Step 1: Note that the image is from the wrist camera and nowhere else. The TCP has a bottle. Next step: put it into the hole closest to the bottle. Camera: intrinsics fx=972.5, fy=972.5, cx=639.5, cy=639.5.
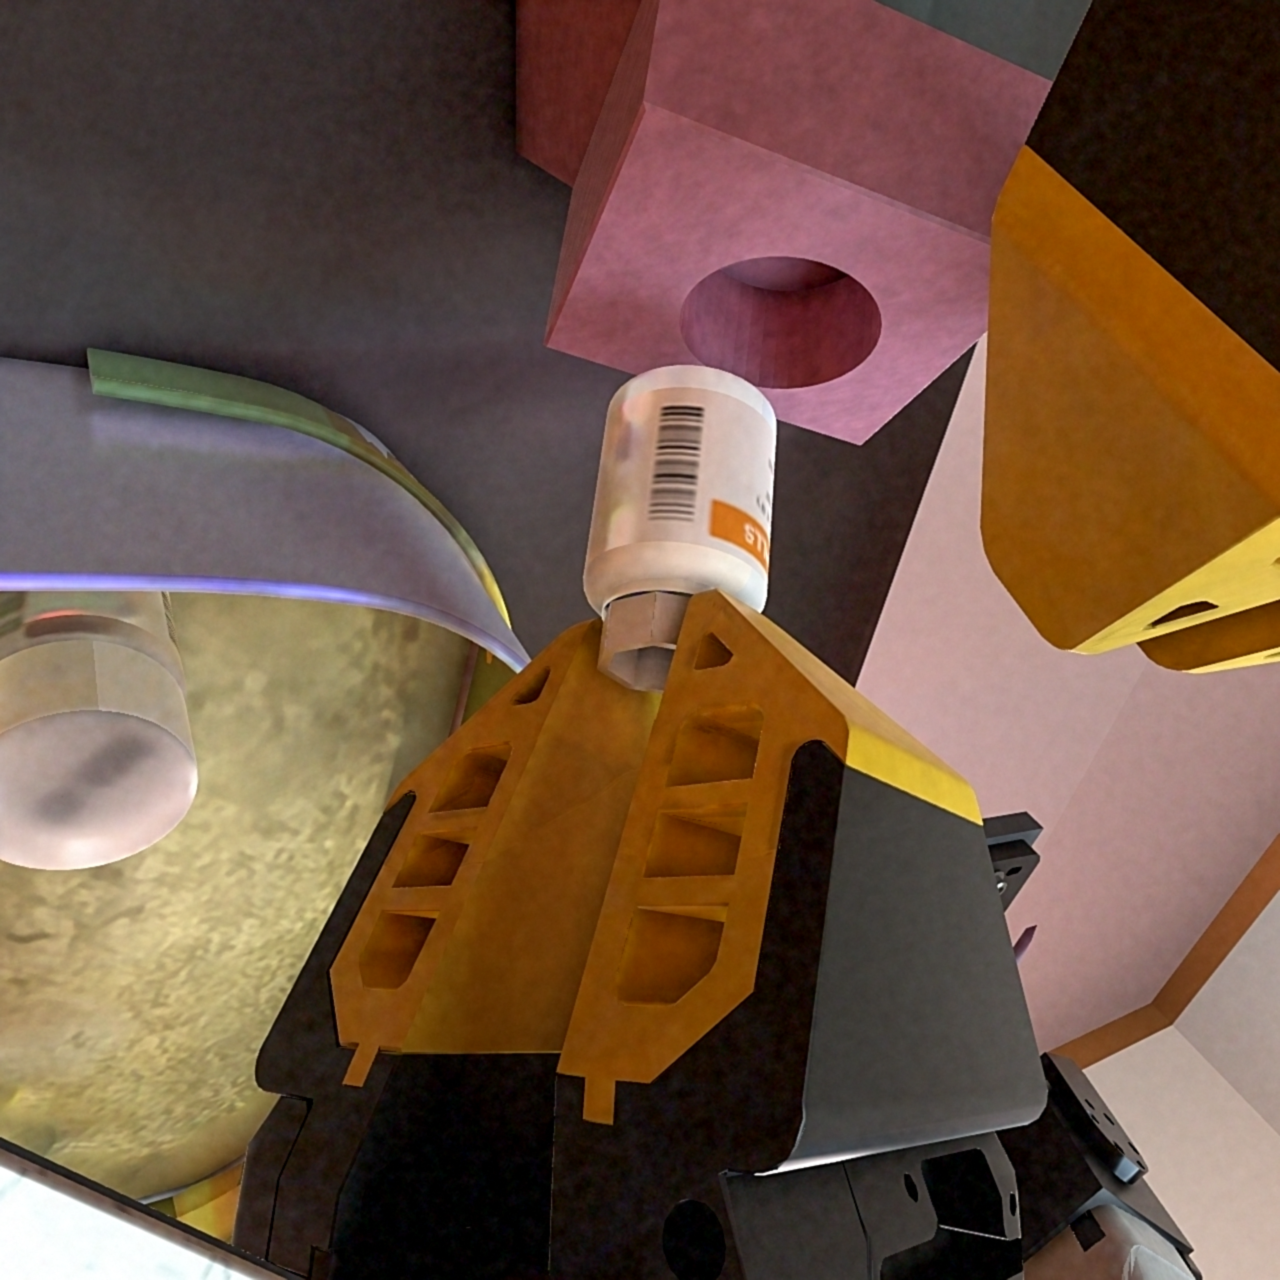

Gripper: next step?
Swing the bottle's back end 4° to the far side, pivoting on its leading end. Move the bottle 11.7 mm right and 2.9 mm to the near side. Then slide it straight in.
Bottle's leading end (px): (692, 417)
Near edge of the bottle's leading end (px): (694, 360)
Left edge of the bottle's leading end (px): (608, 411)
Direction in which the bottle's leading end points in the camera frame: [0.11, -0.91, 0.41]
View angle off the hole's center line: 51°
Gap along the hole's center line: 15.4 mm
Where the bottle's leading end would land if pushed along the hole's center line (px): (702, 334)
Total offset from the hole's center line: 12.1 mm
